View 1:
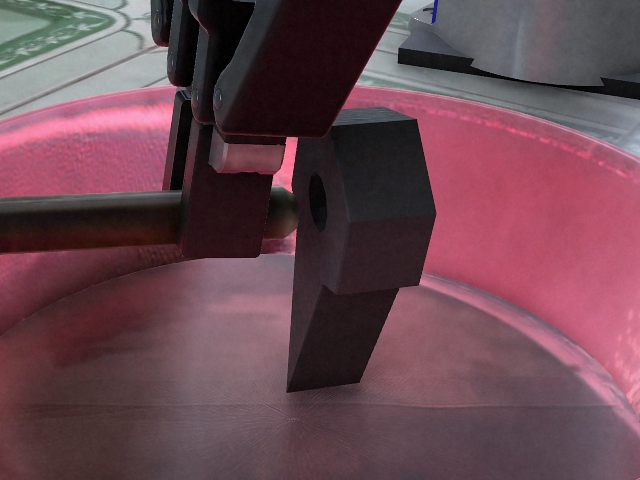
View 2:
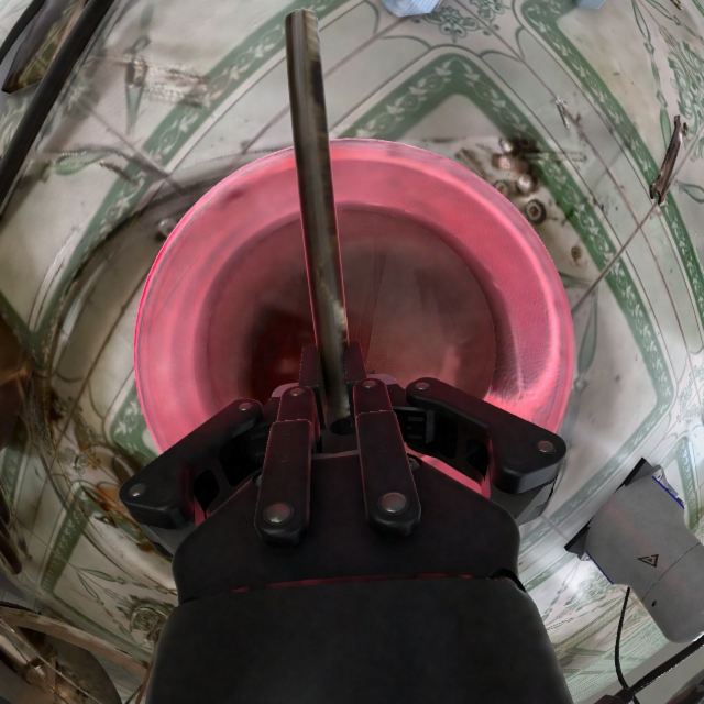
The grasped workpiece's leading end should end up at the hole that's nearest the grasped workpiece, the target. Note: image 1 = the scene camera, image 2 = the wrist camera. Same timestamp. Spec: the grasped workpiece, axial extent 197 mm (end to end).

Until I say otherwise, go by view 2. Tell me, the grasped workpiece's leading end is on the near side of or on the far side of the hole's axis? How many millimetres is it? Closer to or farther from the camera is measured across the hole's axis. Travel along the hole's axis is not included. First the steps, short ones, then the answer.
View 2: leading end at (341, 414), hole at (345, 426)
View 1: leading end at (298, 211), hole at (317, 202)
Let g be the gap along the axis, d the offset away from view 2's camera, and s the offset to the right in view 2
s ≈ -1.8 mm
In view 2 it looks 6.2 mm out along the axis: 0.87 g + 0.5 d = 6.2
In view 1 it looks 2.2 mm across the axis (down is positive): 0.9 d - 0.44 s = 2.2
Solving: g = 6.2 mm, d = 1.6 mm
Answer: far side, 1.6 mm

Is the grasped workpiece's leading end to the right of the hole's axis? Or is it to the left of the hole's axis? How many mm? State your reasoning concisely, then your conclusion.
Leading end at (341, 414), hole at (345, 426)
Gap along the axis ≈ 6.2 mm
Pushed straight in, it lands at (342, 425)
Its miss has a component of 3.5 px left
Scale that way ≈ 1.97 px/mm
Offset = 3.5 / 1.97 = 1.8 mm
Answer: left, 1.8 mm

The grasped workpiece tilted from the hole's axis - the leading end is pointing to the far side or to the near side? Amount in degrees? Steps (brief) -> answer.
If it were straight, the grasped workpiece would be seen about 62° from end-on
It's seen about 58° from end-on
Its rear end leans 62 - 58 = 4° to the near side, so its leading end points to the far side
Answer: far side, 4 deg
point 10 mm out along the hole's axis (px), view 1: (283, 205)
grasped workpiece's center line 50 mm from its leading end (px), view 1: (121, 220)
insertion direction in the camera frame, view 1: [0.95, -0.10, 0.29]
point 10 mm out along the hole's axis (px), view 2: (344, 409)
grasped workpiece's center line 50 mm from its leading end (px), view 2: (329, 319)
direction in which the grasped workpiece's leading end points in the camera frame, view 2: [0.09, 0.93, 0.37]
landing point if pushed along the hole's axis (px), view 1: (319, 209)
